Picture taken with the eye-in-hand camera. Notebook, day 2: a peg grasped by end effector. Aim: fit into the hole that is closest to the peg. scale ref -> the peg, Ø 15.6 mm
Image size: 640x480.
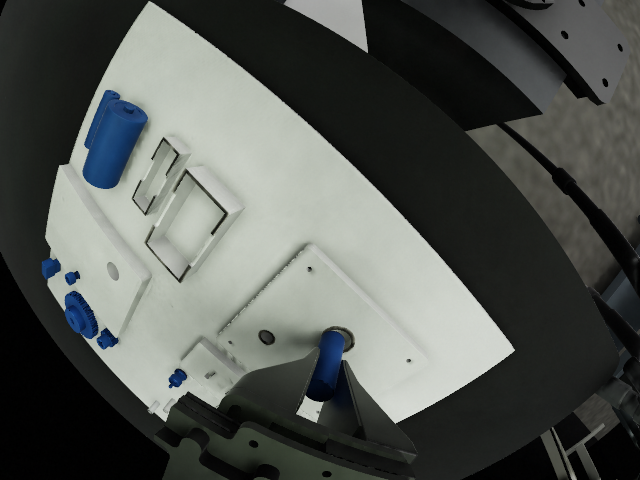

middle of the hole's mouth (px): (337, 340)
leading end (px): (332, 340)
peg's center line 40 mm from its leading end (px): (321, 380)
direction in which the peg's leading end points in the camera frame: [0.18, -0.21, 0.96]
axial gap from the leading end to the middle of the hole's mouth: 1.7 mm
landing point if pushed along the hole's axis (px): (333, 339)
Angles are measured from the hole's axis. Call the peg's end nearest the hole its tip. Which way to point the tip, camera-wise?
Toward the camera.
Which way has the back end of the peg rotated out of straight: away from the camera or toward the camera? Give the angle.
Toward the camera, 5°
